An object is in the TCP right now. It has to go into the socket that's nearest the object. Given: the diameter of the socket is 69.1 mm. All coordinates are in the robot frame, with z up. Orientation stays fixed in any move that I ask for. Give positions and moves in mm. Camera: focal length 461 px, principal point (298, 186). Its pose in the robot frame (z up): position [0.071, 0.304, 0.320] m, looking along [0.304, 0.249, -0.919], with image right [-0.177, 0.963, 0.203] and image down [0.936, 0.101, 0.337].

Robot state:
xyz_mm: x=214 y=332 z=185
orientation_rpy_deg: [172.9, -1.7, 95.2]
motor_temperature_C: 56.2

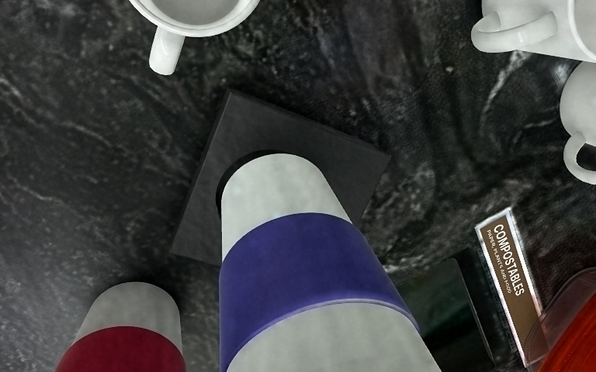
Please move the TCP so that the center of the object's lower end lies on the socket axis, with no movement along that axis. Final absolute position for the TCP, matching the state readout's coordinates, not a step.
x=225 y=333 z=185
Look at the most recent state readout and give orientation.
[172.9, -1.7, 95.2]
